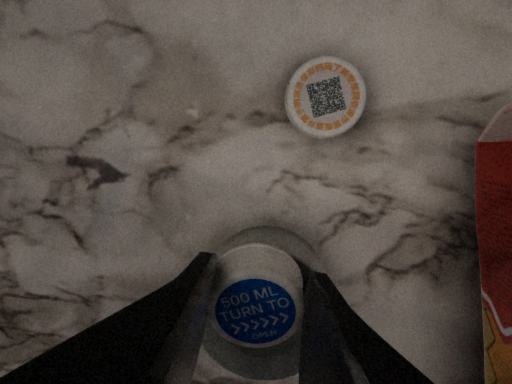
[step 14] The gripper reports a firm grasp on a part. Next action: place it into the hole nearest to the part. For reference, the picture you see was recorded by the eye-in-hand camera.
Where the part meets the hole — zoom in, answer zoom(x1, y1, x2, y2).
zoom(100, 94, 390, 384)
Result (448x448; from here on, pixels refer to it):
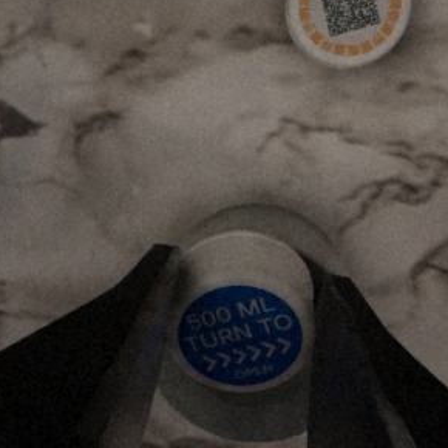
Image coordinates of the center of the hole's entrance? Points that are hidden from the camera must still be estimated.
(249, 345)
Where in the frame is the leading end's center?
(242, 291)
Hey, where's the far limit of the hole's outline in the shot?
(239, 405)
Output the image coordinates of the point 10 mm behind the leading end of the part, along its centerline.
(240, 321)
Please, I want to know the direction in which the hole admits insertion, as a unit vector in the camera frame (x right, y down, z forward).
[0.09, -0.17, 0.98]
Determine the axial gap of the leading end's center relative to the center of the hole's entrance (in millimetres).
5.1 mm
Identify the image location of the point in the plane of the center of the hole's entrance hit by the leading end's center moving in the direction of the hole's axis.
(243, 281)
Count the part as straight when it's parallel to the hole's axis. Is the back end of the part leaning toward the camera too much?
No
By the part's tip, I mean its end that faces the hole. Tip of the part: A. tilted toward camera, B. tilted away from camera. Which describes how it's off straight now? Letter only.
A
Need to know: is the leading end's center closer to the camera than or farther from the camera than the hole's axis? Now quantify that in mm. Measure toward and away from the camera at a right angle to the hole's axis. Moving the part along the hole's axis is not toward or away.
closer, 15.3 mm
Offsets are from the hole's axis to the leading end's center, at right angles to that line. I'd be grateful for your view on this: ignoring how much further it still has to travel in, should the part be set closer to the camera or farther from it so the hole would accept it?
farther
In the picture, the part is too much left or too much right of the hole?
Too much left
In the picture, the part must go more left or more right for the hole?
More right
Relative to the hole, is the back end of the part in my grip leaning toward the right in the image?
Yes
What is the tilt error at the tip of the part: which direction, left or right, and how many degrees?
Left, 5.0°
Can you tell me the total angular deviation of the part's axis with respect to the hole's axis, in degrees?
12.3 deg
